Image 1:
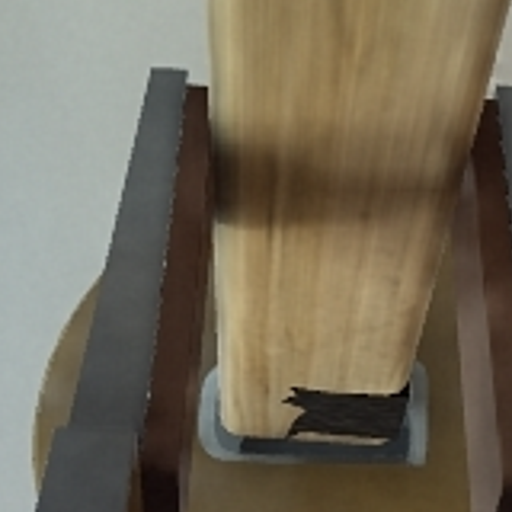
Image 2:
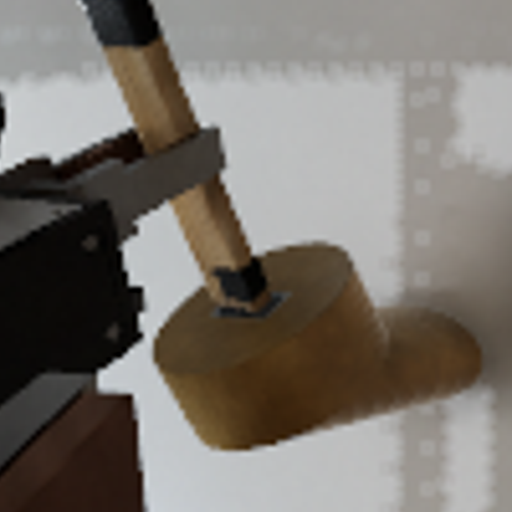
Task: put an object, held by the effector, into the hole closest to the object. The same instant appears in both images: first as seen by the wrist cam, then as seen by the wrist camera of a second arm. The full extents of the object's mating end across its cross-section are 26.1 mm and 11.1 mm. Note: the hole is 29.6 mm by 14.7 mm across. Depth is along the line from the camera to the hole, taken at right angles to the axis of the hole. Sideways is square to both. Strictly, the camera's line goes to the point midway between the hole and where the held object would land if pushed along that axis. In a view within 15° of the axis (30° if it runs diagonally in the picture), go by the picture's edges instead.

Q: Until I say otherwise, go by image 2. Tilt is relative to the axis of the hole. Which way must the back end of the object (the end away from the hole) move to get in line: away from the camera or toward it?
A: Away from the camera
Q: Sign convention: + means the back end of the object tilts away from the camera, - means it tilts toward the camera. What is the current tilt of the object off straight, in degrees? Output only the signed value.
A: -8
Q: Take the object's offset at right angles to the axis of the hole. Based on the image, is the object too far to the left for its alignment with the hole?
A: Yes
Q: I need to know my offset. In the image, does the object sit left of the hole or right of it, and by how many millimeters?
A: Left of it, 1.4 mm
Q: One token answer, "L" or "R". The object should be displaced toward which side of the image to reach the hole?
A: R
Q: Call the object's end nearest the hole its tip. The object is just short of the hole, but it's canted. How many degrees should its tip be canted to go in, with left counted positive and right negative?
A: -3°
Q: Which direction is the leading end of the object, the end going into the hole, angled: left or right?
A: left
